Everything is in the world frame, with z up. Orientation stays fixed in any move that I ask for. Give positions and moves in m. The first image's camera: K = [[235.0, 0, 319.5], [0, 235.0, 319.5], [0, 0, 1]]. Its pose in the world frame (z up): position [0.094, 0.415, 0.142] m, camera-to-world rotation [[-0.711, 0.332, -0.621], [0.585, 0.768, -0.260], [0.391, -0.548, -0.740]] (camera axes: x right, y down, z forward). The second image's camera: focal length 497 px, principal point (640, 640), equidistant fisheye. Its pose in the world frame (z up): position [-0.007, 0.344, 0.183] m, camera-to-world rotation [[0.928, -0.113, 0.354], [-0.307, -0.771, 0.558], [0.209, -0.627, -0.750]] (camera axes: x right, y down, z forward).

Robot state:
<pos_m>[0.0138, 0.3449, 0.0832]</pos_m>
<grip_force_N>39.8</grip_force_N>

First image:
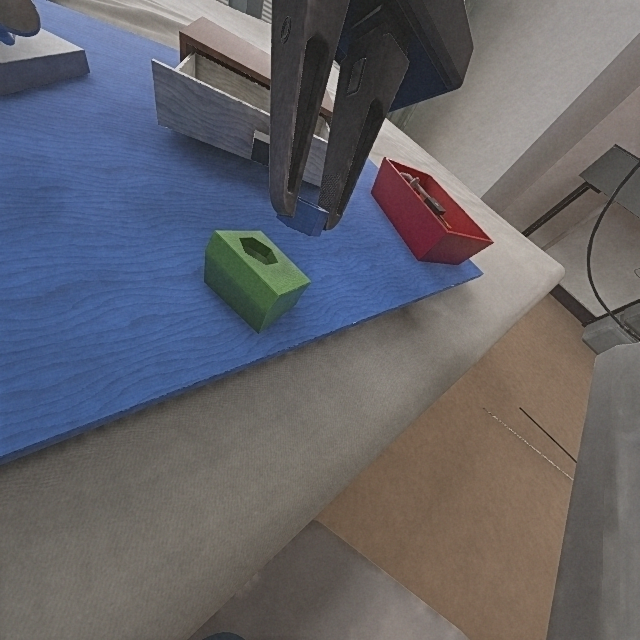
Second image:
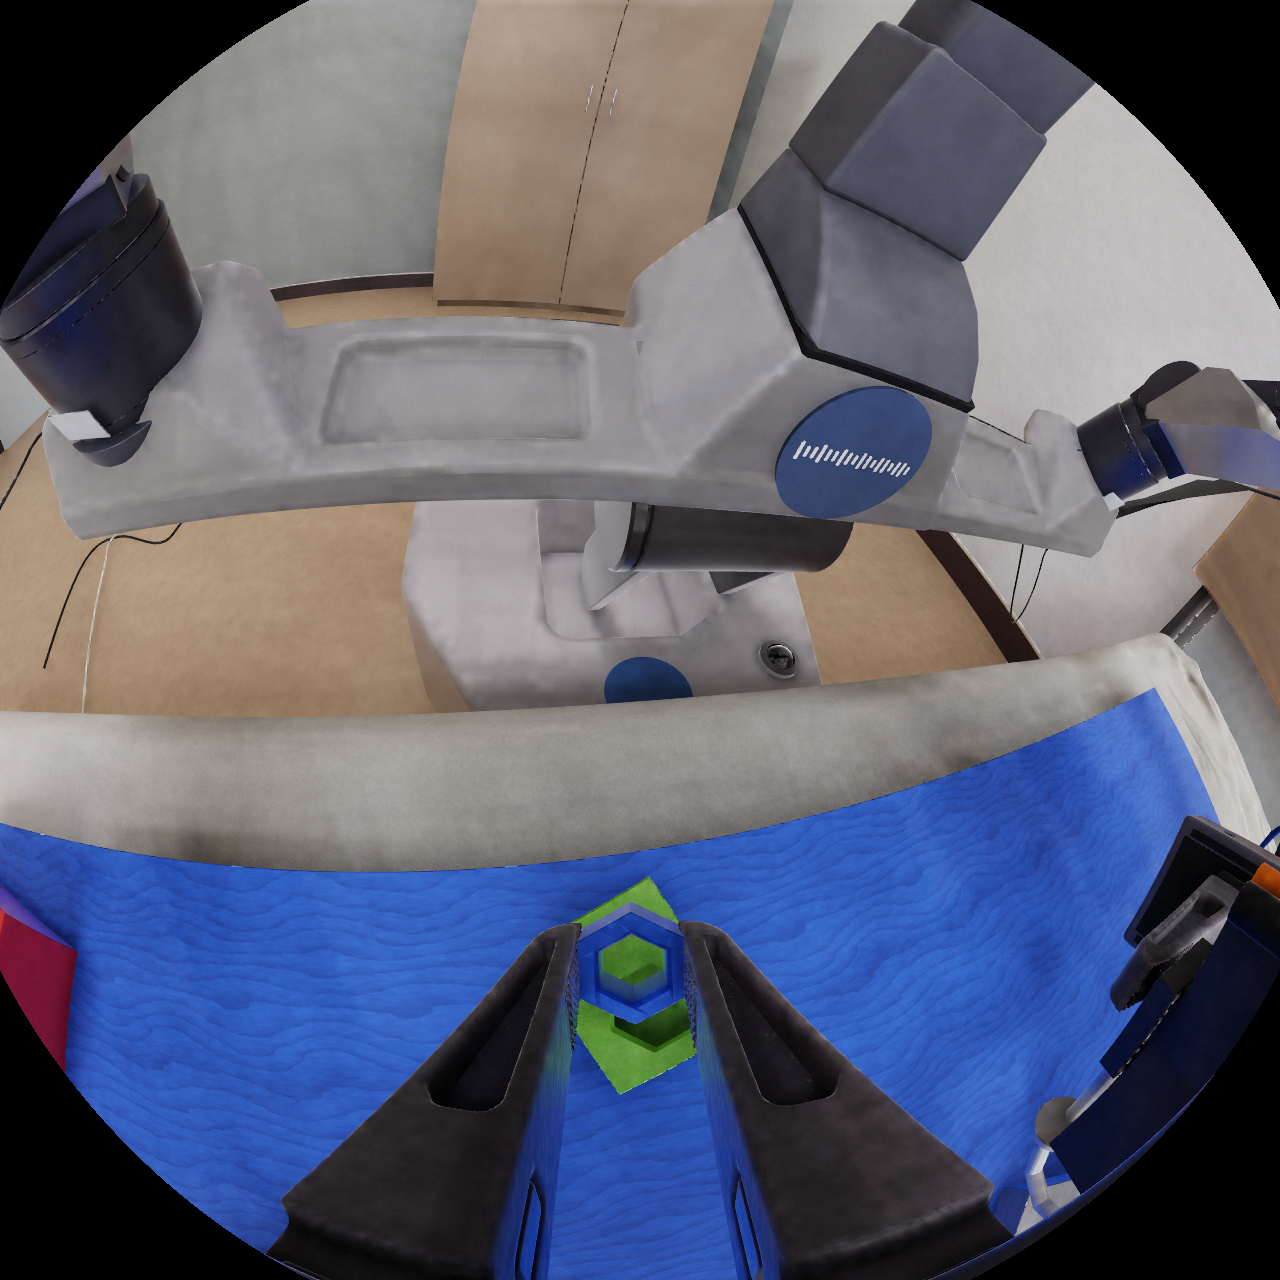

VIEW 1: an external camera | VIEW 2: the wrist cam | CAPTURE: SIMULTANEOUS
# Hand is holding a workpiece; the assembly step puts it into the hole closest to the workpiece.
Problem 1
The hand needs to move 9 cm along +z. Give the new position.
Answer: [0.0138, 0.3449, 0.1732]
